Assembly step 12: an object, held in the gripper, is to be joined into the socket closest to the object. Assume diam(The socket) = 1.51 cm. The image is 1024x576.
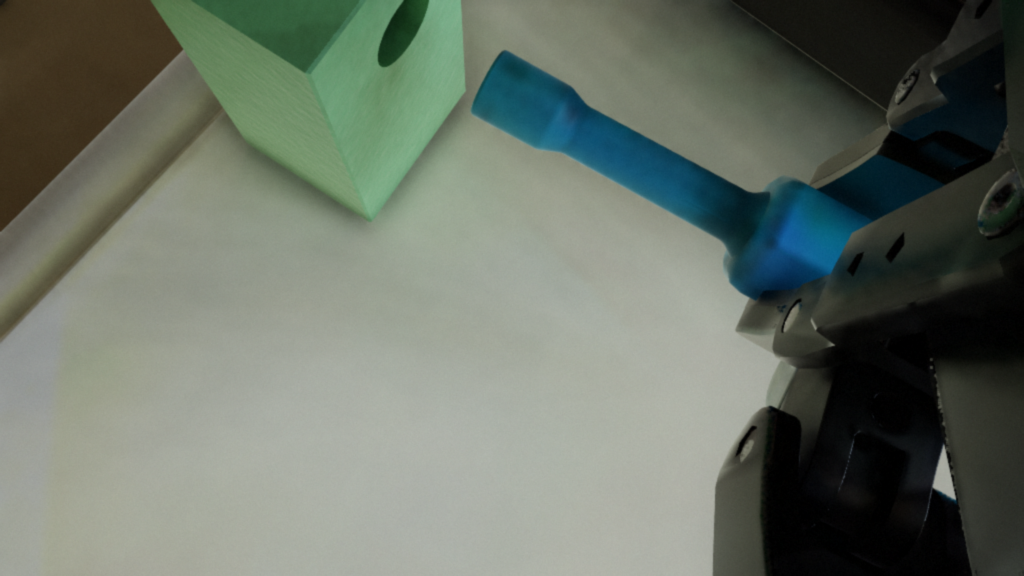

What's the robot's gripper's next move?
Tilt the object's rear end 3 deg down in the image and 7 deg toward the camera, pivoting on its leading end. Move the object 2 mm toward the camera. Then push it straight in.
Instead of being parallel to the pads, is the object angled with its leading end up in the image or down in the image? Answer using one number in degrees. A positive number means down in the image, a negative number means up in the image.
-2
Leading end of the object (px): [486, 81]
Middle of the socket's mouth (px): [403, 27]
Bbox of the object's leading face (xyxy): [468, 48, 503, 113]
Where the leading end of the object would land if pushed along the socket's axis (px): [405, 30]
